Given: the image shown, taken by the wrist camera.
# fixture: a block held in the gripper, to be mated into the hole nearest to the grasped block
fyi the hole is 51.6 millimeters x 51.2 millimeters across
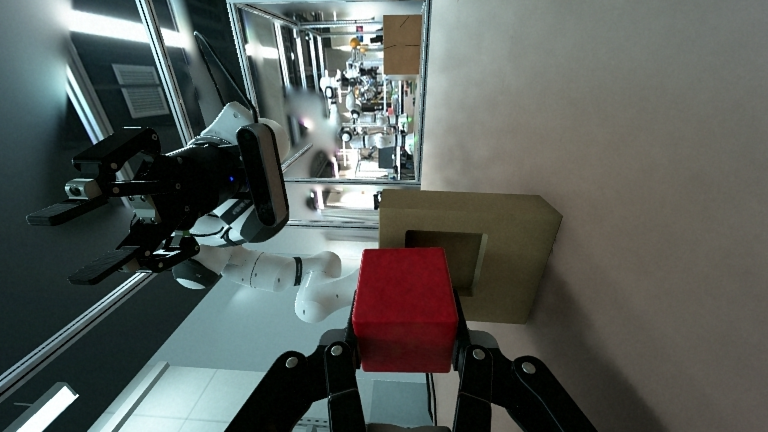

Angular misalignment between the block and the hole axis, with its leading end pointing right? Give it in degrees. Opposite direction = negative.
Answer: -0.3

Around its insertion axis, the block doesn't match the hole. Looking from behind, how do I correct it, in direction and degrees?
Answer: Clockwise by 4.0°

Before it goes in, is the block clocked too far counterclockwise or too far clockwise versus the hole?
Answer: counterclockwise

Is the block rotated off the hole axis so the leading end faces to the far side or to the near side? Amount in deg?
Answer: Near side, 8.5°

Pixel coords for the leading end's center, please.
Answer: [403, 275]

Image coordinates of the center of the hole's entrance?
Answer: [442, 265]

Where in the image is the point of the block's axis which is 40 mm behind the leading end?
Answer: [405, 332]

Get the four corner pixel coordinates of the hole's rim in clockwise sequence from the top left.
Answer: [405, 229], [488, 233], [474, 297], [401, 292]

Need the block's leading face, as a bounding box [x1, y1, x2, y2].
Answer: [362, 245, 444, 299]

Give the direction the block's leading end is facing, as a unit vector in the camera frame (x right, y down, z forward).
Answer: [0.04, -0.58, 0.82]

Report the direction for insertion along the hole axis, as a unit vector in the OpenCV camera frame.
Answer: [0.07, -0.45, 0.89]

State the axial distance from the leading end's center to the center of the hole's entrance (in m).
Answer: 0.0098 m

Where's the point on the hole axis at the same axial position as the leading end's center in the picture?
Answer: [444, 274]

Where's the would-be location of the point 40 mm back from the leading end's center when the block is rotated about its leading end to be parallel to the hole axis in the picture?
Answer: [403, 325]
